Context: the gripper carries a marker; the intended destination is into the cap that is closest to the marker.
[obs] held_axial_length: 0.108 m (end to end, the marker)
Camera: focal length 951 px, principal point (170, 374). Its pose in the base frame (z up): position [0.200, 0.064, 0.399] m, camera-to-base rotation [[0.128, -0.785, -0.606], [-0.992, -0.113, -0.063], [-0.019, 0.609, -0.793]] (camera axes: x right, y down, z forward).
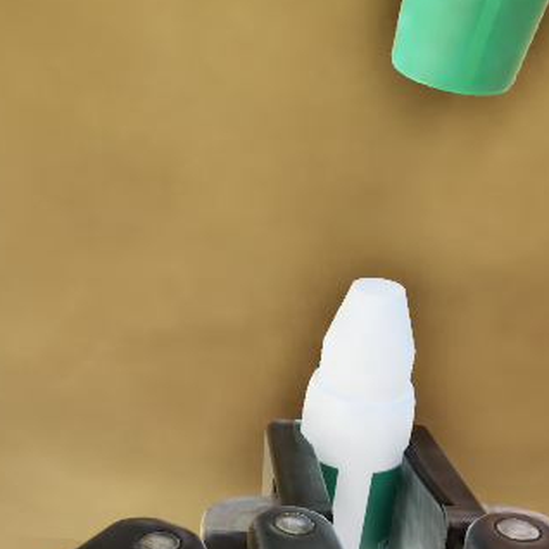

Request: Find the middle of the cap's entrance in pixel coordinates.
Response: (450, 72)
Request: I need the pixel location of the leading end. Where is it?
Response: (378, 287)
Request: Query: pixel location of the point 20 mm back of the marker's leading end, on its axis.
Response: (359, 400)
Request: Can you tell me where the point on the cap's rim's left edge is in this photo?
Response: (396, 59)
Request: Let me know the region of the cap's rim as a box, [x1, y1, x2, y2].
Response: [396, 52, 505, 93]
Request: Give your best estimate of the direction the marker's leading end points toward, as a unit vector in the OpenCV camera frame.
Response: [0.06, -0.89, -0.45]
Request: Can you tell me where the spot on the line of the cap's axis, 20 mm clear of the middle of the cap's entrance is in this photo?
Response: (408, 206)
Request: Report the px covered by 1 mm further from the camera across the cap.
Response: 2.3
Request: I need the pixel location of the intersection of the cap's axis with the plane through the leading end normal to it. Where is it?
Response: (382, 289)
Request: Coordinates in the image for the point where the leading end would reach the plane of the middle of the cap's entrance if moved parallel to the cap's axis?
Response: (445, 69)
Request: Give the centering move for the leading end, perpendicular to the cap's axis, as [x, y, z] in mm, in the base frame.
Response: [0.0, -0.5, 0.7]
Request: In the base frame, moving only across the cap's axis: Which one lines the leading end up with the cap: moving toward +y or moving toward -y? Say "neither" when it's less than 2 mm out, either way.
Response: neither
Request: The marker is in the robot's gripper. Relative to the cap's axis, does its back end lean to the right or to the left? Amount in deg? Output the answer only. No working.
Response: 7° right
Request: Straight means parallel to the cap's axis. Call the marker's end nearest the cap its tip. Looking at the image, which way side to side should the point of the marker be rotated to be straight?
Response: Right
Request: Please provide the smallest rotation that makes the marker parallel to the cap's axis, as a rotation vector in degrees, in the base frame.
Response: [0, -11, -4]
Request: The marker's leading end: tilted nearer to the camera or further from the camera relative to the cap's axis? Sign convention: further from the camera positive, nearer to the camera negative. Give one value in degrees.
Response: 9
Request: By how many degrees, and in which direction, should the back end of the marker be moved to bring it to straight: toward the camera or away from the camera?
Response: 9°, away from the camera
